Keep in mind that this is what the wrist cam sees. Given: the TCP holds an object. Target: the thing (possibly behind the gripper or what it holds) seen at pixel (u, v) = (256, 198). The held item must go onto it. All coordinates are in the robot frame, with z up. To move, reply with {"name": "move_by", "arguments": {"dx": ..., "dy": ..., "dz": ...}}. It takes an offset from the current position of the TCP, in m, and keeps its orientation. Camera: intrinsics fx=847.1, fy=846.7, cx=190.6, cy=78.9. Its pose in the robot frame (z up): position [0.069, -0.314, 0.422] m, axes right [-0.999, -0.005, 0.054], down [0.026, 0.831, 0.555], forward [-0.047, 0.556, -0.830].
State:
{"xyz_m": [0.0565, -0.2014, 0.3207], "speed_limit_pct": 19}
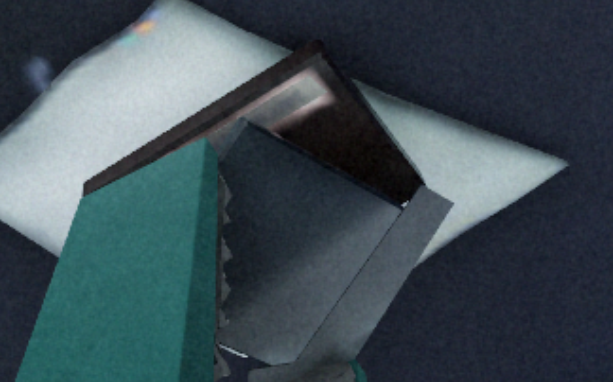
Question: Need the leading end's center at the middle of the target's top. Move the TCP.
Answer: {"name": "move_by", "arguments": {"dx": -0.0003, "dy": 0.0005, "dz": -0.0133}}
